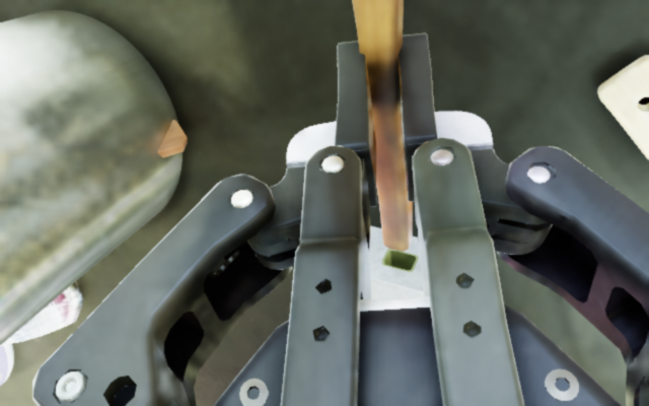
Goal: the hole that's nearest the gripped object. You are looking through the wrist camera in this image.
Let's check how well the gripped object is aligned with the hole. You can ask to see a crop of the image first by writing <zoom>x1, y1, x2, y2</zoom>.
<zoom>320, 150, 460, 290</zoom>
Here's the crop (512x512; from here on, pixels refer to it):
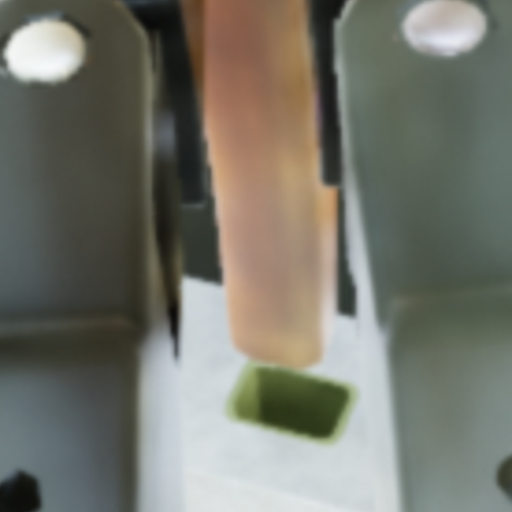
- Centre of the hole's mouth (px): (291, 402)
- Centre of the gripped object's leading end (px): (283, 345)
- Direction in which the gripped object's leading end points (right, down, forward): [0.13, 0.43, 0.90]
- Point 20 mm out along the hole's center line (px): (283, 309)
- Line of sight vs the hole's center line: 32°
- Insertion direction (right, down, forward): [0.13, 0.60, 0.79]
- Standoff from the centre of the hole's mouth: 12 mm
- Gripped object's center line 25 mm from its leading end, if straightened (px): (273, 218)
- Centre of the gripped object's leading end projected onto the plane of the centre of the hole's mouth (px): (288, 400)
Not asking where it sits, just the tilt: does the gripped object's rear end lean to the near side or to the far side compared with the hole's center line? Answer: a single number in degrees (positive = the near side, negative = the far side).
+12
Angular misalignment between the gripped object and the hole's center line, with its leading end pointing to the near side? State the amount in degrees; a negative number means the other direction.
-12
